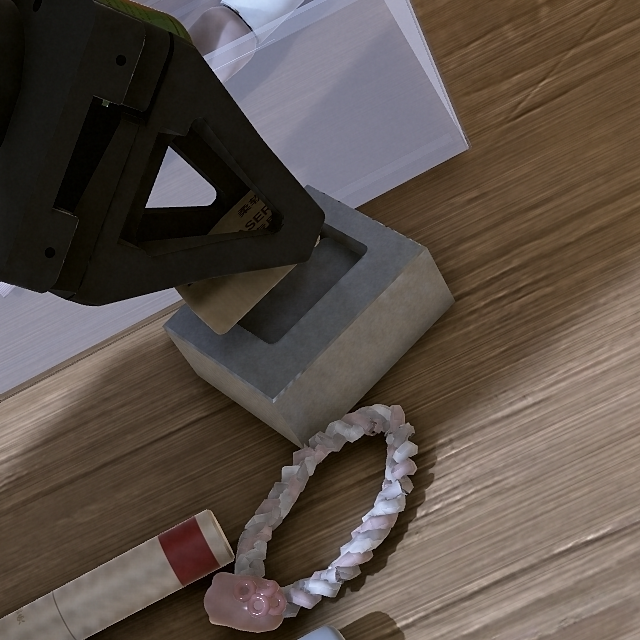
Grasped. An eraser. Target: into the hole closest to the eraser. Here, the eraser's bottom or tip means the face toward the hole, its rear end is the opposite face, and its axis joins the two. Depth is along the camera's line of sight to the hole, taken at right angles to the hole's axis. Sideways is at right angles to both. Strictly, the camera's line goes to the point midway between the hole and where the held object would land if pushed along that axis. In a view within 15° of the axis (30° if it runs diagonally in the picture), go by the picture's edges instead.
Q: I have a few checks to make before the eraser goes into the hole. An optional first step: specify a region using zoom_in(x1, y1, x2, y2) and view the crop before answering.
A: zoom_in(150, 190, 490, 530)
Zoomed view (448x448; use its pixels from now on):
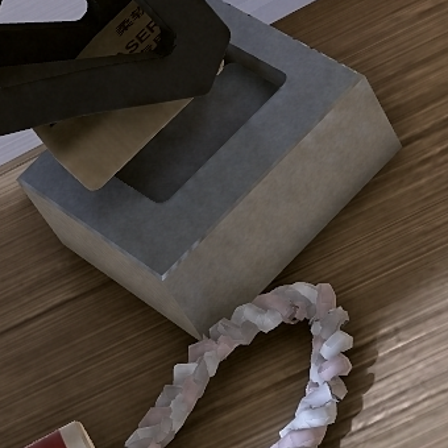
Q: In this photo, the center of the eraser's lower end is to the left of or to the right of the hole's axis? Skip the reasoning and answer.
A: Left
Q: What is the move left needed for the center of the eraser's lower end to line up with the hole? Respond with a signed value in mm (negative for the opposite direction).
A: -7.4
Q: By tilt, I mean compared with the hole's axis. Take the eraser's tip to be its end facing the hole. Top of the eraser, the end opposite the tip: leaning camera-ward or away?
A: Away
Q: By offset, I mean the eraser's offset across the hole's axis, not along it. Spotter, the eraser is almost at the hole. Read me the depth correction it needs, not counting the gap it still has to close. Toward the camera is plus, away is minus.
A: -2.5 mm
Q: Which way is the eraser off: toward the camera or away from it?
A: Toward the camera, 2.5 mm.
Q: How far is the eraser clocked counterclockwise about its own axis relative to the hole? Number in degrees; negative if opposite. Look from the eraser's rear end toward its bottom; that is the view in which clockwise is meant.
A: -12
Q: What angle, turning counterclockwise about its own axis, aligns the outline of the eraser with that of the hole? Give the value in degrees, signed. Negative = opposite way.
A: +12
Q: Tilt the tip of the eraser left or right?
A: Left
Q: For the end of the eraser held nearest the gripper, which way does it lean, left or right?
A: left
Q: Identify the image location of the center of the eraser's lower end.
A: (141, 107)
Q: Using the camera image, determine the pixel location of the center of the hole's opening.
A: (189, 118)
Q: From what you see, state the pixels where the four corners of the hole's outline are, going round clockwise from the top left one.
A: (89, 159), (216, 35), (291, 76), (161, 206)
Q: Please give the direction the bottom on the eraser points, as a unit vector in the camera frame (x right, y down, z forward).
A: [0.58, 0.58, 0.58]
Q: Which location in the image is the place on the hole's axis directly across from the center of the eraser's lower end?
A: (167, 82)
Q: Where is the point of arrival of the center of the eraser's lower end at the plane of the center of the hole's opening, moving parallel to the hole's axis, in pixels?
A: (164, 143)
